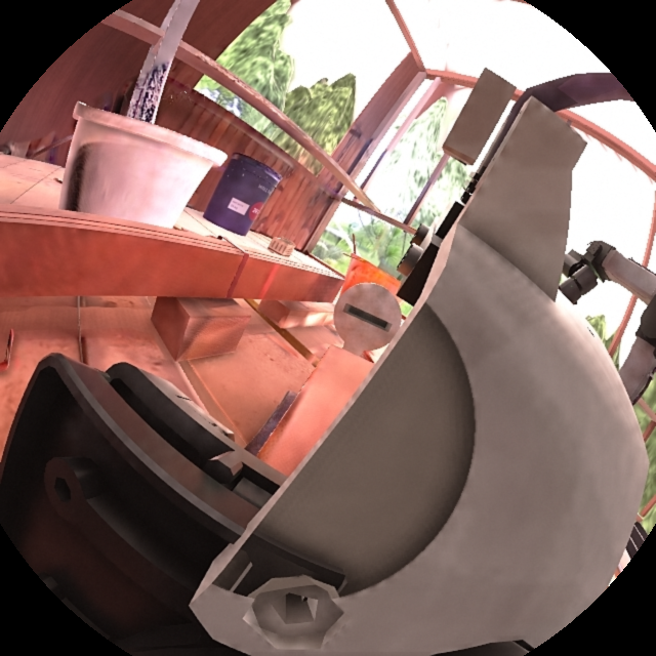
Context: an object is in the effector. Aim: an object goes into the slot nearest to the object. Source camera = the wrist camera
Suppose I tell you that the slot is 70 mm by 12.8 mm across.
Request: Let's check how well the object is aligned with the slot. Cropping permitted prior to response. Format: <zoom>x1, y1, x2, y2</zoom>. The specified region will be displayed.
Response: <zoom>310, 270, 430, 390</zoom>
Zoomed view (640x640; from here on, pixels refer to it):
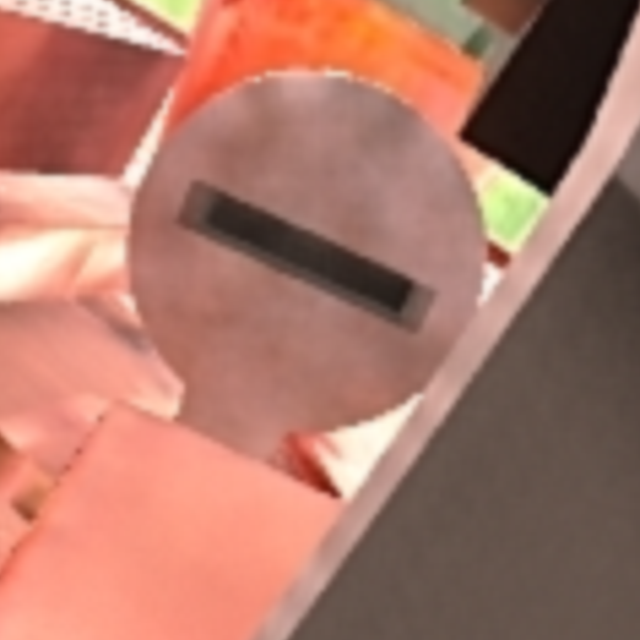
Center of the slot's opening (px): [306, 256]
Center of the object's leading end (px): [269, 496]
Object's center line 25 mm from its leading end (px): [255, 552]
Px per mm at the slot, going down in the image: 3.3
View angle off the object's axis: 23 deg
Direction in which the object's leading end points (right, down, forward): [0.21, -0.26, 0.94]
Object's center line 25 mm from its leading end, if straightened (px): [262, 545]
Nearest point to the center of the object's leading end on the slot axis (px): [288, 410]
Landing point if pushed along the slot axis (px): [295, 310]
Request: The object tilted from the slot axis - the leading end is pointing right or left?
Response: Right
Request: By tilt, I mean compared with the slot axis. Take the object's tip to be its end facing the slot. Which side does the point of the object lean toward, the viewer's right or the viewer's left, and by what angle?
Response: The viewer's right, 3°
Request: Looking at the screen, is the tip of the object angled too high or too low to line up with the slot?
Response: Too high
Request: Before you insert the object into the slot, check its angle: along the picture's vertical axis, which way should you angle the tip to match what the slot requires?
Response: Down
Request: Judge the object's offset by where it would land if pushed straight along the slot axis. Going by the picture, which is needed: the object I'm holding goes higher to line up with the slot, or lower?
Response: higher
